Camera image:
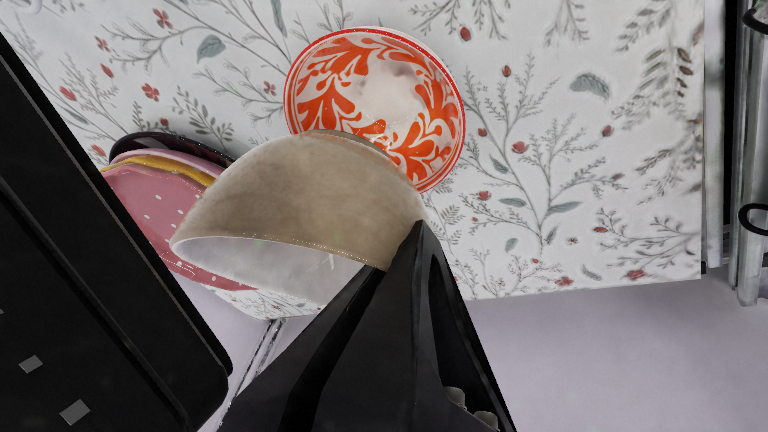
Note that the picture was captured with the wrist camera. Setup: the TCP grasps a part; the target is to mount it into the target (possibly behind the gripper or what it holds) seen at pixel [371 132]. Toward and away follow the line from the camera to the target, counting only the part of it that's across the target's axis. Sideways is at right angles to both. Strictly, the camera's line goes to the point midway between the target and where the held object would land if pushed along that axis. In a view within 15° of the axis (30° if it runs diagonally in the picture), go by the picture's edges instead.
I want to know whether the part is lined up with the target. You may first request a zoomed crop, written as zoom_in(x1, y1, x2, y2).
zoom_in(130, 0, 540, 410)
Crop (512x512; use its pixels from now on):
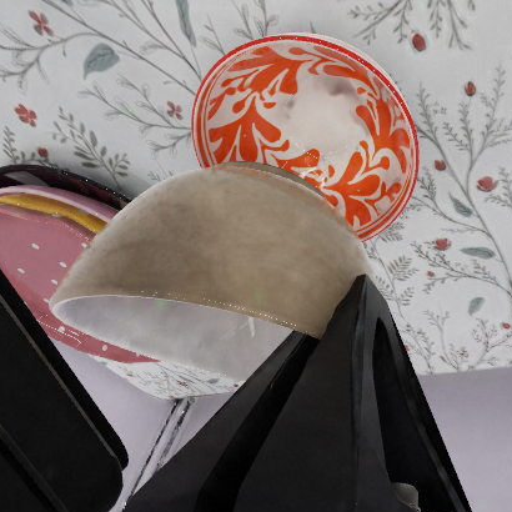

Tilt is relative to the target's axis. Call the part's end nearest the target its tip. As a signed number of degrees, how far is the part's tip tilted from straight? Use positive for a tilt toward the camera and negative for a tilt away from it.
+15°

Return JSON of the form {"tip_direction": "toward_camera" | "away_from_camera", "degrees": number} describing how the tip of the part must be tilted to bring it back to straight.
{"tip_direction": "away_from_camera", "degrees": 15}

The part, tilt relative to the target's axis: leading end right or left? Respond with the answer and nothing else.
left

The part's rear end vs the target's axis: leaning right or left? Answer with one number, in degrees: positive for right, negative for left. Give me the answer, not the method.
+10

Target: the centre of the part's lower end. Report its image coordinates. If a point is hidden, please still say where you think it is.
(264, 207)

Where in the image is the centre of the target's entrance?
(301, 165)

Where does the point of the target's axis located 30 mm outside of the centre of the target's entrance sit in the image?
(284, 201)

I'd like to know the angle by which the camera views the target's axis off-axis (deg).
36

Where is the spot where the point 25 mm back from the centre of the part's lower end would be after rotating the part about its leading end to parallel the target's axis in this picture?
(244, 245)

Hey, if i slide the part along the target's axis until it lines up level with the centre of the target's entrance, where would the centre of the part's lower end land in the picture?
(287, 162)
